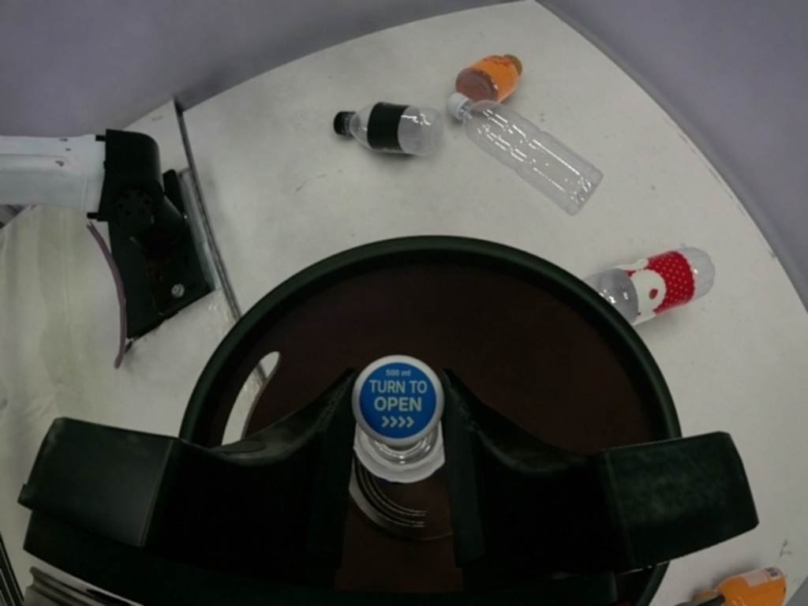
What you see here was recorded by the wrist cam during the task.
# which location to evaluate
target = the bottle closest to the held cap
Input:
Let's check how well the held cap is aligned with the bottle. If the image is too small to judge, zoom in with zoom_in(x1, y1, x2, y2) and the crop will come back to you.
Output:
zoom_in(310, 310, 500, 500)
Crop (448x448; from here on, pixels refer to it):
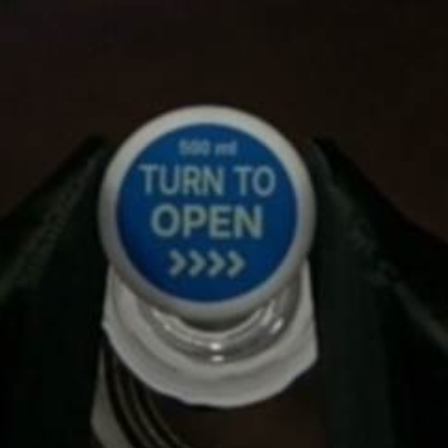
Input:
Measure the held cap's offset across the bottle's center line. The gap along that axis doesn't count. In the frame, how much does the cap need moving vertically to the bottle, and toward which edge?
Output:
8.3 mm, toward the bottom edge
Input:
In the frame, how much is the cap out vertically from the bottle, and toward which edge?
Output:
8.3 mm, toward the top edge
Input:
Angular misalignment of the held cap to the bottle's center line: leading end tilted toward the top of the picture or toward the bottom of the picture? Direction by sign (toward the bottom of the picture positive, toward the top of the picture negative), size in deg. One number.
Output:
-1.1
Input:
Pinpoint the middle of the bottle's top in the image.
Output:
(210, 279)
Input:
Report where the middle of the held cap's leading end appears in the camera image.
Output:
(208, 220)
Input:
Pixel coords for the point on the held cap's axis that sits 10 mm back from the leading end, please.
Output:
(207, 215)
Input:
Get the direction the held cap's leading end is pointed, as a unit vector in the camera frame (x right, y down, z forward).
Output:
[0.01, 0.31, 0.95]
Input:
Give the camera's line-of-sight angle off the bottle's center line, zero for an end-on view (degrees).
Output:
2.1
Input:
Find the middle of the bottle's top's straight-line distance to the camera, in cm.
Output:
17.4 cm
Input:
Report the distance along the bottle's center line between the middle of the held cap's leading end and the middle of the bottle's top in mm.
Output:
Unclear from nearly end-on: about 20 to 38 mm. A look from the side would help.
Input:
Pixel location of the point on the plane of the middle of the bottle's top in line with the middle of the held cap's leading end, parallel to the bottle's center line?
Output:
(213, 234)
